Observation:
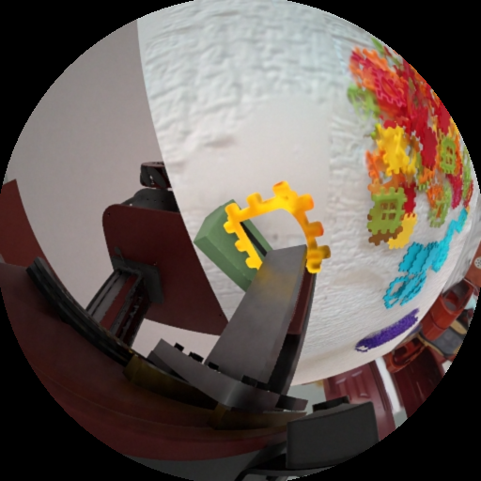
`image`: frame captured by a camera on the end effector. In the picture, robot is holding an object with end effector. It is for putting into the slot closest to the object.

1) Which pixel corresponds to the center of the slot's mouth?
[256, 243]
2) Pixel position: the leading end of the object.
[237, 246]
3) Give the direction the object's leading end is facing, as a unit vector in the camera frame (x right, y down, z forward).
[-0.75, 0.19, 0.64]
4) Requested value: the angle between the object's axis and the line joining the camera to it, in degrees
49
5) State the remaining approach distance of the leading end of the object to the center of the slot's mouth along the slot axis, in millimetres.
8.7 mm
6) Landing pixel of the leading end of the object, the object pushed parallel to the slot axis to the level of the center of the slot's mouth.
[228, 249]
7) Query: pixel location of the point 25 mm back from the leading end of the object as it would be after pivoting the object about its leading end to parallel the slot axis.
[270, 235]
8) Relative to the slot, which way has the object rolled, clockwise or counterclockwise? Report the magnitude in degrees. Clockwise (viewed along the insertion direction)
9 degrees clockwise
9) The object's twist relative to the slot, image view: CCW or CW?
CW
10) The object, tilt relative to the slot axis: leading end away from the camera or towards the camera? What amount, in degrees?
0 degrees
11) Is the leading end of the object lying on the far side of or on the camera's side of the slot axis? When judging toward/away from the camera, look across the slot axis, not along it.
Camera's side
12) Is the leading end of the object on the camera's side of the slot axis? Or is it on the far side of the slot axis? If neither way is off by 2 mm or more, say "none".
Camera's side
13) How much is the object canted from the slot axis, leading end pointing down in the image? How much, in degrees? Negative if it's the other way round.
-5
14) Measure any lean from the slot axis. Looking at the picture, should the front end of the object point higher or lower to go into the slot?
lower
